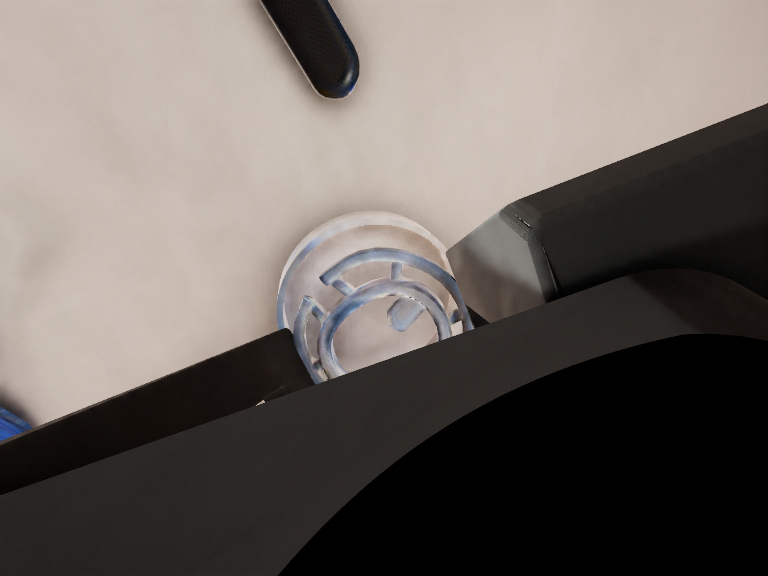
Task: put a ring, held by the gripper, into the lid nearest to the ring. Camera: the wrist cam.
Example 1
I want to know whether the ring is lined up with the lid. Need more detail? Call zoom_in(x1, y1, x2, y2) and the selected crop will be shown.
zoom_in(180, 130, 540, 490)
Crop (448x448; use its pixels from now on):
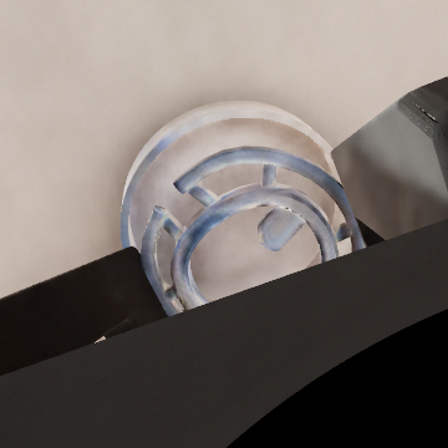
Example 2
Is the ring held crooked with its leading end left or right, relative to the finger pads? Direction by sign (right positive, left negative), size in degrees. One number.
0
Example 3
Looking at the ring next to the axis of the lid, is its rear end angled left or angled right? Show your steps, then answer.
Leading end at (250, 255)
10 mm back along its center line: (250, 286)
If it were straight, that would be at (262, 285)
The difference has a component of 10.8 px left
At about 6.35 px/mm, that's 10.8 / 6.35 = 1.7 mm
Its rear end leans asin(1.7 / 10) = 10° that way, so its leading end points right
So: left
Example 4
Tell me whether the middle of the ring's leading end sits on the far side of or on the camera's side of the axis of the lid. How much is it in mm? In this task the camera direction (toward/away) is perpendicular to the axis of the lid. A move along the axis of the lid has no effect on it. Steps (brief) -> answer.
Leading end at (250, 255), lid at (241, 225)
Gap along the axis ≈ 17.3 mm
Pushed straight in, it lands at (234, 215)
Its miss has a component of 12.2 px towards the camera
Scale that way ≈ 4.49 px/mm
Offset = 12.2 / 4.49 = 2.7 mm
So: camera's side, 2.7 mm
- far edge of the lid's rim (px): (275, 311)
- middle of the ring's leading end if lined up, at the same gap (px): (258, 267)
